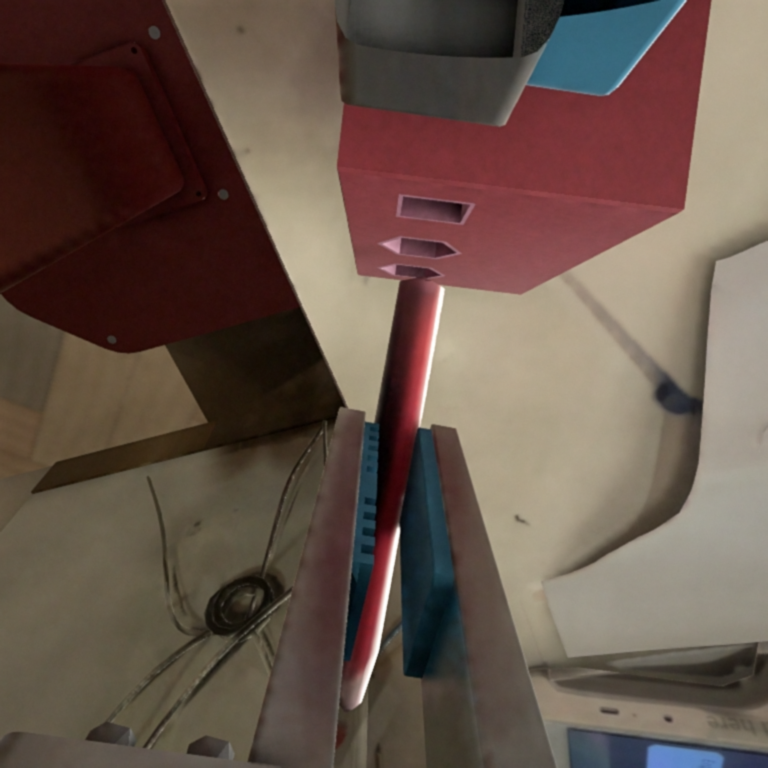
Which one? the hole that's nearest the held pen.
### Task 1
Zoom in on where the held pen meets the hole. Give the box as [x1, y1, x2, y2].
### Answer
[340, 180, 610, 450]
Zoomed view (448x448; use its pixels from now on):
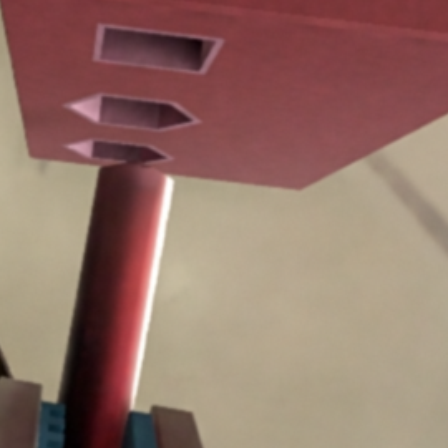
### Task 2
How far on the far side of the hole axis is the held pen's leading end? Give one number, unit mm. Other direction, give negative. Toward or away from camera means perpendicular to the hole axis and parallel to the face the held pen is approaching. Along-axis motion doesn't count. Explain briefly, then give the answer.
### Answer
Leading end at (138, 159), hole at (132, 113)
Gap along the axis ≈ 4.8 mm
Pushed straight in, it lands at (142, 125)
Its miss has a component of 10.2 px to the far side
Scale that way ≈ 1.71 px/mm
Offset = 10.2 / 1.71 = 6.0 mm
=> 6.0
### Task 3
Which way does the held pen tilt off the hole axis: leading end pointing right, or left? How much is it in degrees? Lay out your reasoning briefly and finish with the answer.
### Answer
Leading end at (138, 159)
30 mm back along its center line: (100, 374)
If it were straight, that would be at (113, 376)
The difference has a component of 12.6 px left
At about 7.28 px/mm, that's 12.6 / 7.28 = 1.7 mm
Its back end leans asin(1.7 / 30) = 3° that way, so its leading end points right
=> 3° right
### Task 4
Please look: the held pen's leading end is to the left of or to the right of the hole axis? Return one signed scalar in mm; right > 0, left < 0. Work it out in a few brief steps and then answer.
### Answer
Leading end at (138, 159), hole at (132, 113)
Gap along the axis ≈ 4.8 mm
Pushed straight in, it lands at (142, 125)
Its miss has a component of 11.8 px right
Scale that way ≈ 7.47 px/mm
Offset = 11.8 / 7.47 = 1.6 mm
=> 1.6
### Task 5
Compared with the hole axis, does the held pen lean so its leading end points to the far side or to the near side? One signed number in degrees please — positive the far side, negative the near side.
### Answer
3
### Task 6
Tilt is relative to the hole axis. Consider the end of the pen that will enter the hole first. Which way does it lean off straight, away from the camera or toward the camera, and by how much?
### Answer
Away from the camera, 3°
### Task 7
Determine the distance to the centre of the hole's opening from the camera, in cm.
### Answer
12.0 cm
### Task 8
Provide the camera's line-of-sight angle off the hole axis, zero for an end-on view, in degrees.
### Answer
77
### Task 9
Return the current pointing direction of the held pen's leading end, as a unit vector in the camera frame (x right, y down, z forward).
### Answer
[0.18, -0.98, 0.02]
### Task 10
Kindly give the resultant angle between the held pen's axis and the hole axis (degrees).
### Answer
4
